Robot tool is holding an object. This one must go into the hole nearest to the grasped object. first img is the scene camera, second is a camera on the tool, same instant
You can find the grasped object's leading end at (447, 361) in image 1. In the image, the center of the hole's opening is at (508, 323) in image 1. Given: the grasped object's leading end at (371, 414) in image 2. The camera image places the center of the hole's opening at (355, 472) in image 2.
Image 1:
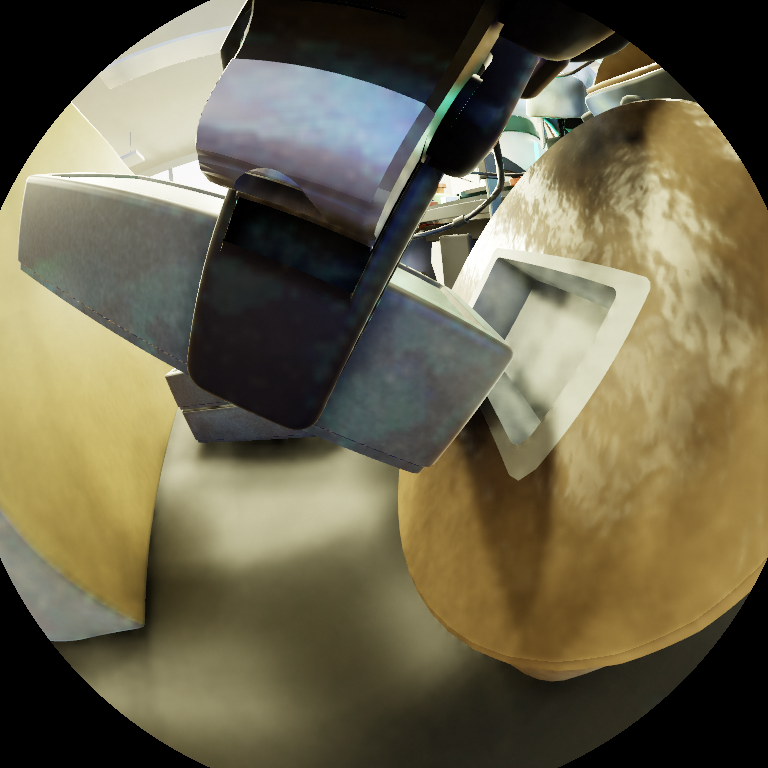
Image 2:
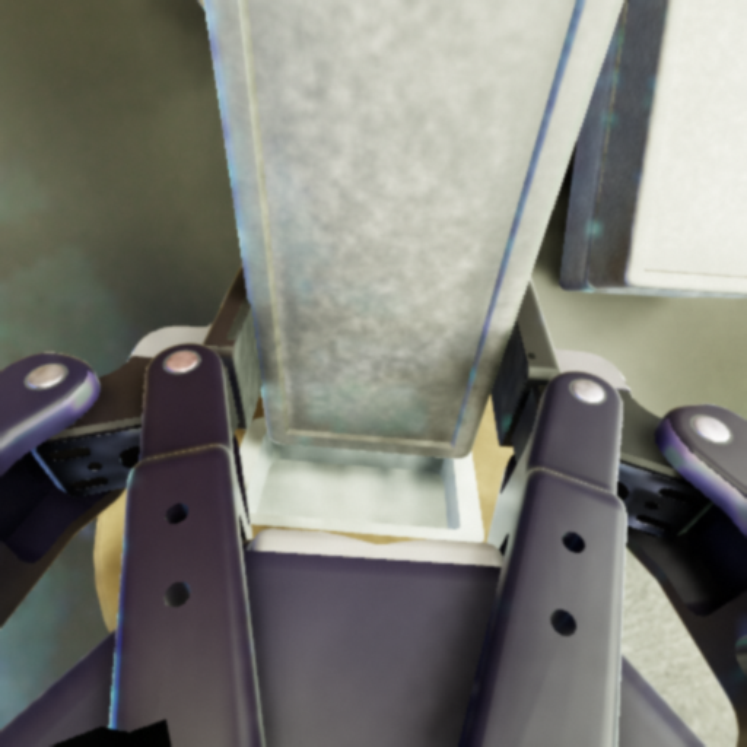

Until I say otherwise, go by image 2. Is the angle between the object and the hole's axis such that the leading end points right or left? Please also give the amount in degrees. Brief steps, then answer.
Leading end at (371, 414)
50 mm back along its center line: (385, 254)
If it were straight, that would be at (386, 247)
The difference has a component of 0.4 px left
At about 4.73 px/mm, that's 0.4 / 4.73 = 0.1 mm
Its rear end leans asin(0.1 / 50) = 0° that way
Final answer: 0°
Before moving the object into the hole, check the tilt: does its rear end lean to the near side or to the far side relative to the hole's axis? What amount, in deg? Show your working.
Leading end at (371, 414)
50 mm back along its center line: (385, 254)
If it were straight, that would be at (386, 247)
The difference has a component of 7.0 px to the near side
At about 2.05 px/mm, that's 7.0 / 2.05 = 3.4 mm
Its rear end leans asin(3.4 / 50) = 4° that way, so its leading end points to the far side
Final answer: 4° to the near side
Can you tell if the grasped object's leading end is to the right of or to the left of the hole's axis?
Right
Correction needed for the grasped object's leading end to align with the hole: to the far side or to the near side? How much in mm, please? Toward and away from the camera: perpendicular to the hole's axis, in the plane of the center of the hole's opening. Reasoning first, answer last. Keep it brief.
Image 2: leading end at (371, 414), hole at (355, 472)
Image 1: leading end at (447, 361), hole at (508, 323)
Let g be the gap along the axis, d the offset away from image 2's camera, and s the offset to the right in image 2
s ≈ 3.2 mm
In image 2 it looks 16.4 mm out along the axis: 0.62 g + 0.78 d - 0.02 s = 16.4
In image 1 it looks 8.7 mm out along the axis: 0.9 g + 0.03 d + 0.44 s = 8.7
Solving: g = 7.6 mm, d = 15.1 mm
Final answer: 15.1 mm to the near side
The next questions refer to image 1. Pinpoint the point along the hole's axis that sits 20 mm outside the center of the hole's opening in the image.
(428, 283)
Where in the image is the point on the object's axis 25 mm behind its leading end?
(350, 315)
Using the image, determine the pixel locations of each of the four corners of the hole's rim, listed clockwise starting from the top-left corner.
(497, 256), (620, 289), (516, 454), (455, 340)
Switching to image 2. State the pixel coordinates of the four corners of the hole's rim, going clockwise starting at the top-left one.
(267, 424), (451, 439), (461, 530), (240, 512)
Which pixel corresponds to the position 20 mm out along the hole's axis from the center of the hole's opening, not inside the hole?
(358, 420)
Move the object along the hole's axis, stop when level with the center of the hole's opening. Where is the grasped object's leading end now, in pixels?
(370, 432)
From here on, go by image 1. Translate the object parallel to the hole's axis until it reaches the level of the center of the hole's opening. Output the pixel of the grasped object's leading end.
(473, 373)
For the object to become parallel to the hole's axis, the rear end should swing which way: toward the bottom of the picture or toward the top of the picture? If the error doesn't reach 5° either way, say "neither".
neither
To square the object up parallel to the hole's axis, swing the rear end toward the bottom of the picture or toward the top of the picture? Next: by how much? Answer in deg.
4° down
